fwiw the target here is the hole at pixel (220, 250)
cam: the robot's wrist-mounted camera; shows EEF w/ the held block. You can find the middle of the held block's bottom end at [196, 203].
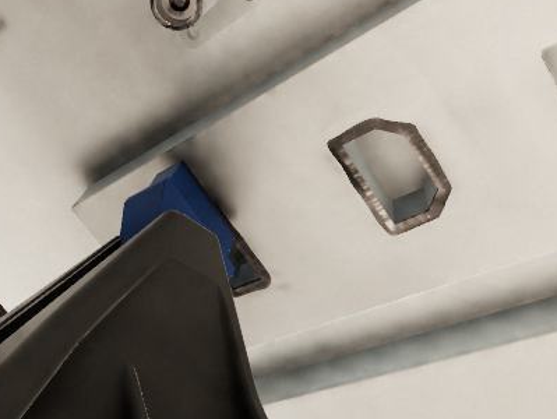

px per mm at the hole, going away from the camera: 3.8
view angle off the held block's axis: 35°
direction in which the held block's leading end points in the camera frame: [0.32, -0.45, 0.83]
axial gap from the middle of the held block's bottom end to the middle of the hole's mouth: 2.5 mm
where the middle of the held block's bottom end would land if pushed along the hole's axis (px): [200, 197]
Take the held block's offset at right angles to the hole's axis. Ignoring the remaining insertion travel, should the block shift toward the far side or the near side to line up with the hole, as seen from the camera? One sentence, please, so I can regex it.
It should shift toward the far side.
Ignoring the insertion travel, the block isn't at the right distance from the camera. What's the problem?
It's too close to the camera.
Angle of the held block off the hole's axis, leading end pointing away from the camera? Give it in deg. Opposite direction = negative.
0
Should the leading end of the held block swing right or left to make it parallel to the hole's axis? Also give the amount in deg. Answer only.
1° left
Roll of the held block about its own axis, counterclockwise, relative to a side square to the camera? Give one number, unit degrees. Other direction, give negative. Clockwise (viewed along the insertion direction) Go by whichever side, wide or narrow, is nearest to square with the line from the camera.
-31
